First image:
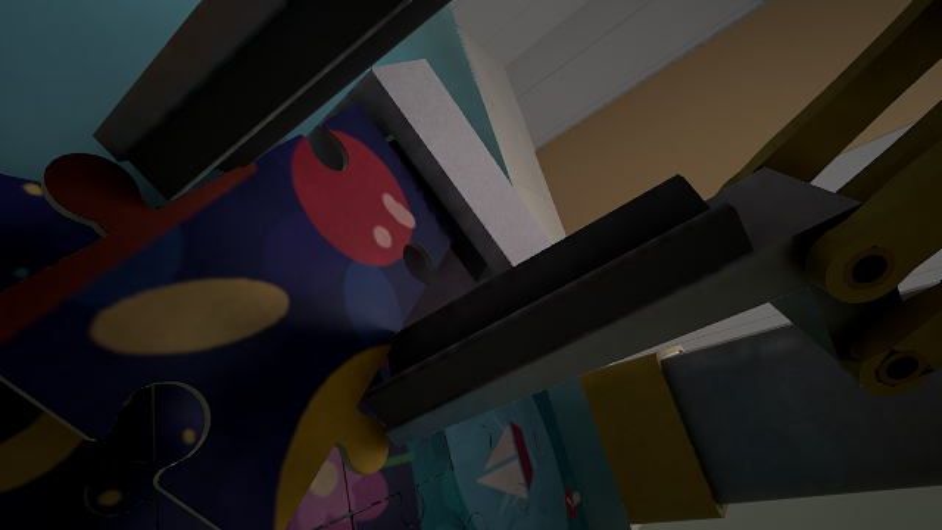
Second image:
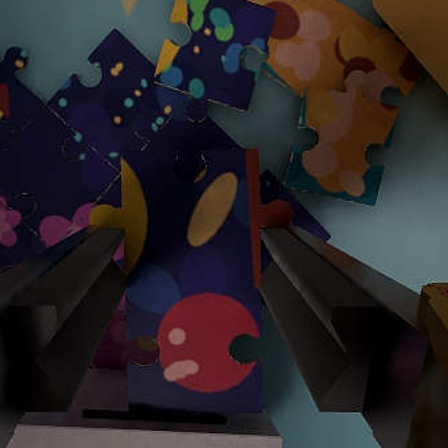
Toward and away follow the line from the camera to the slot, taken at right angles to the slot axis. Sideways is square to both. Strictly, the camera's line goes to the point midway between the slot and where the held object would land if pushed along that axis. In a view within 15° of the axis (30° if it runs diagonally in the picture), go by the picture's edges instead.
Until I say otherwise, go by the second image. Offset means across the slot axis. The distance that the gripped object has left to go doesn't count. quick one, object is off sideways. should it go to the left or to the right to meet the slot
to the left
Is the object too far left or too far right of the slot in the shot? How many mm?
Right, 14 mm
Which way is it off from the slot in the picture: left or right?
Right
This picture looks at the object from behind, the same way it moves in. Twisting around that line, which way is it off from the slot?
Clockwise.
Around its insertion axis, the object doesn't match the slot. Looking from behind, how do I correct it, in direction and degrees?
Counter-clockwise by 4°
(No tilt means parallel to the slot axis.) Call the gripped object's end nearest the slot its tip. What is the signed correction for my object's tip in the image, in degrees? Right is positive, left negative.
-6°
